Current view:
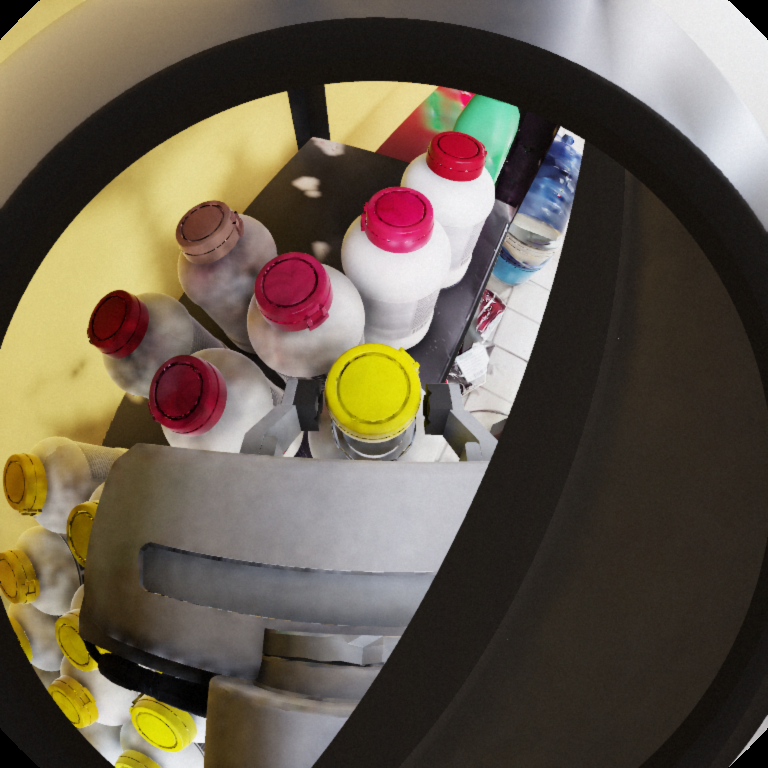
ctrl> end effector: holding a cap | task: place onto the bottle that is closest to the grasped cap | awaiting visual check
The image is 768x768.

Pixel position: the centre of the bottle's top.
[373, 422]

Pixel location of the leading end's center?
[374, 394]

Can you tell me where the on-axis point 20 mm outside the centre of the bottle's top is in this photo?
[373, 415]

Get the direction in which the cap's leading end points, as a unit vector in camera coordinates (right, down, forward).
[-0.03, 0.24, 0.97]

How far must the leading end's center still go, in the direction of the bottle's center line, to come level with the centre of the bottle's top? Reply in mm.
Can't tell exactly from nearly end-on: roughly 0 to 10 mm. A side view would help.

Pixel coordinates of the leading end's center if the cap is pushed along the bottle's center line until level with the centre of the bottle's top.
[374, 395]

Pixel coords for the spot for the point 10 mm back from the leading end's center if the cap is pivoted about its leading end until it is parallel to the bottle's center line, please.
[374, 389]

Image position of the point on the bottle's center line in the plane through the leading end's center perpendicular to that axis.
[373, 421]

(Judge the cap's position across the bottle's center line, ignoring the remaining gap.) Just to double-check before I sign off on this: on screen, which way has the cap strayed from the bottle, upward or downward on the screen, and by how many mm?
Upward, 13.0 mm

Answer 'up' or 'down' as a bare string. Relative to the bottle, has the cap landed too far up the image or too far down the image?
up

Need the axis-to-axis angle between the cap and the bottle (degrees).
1
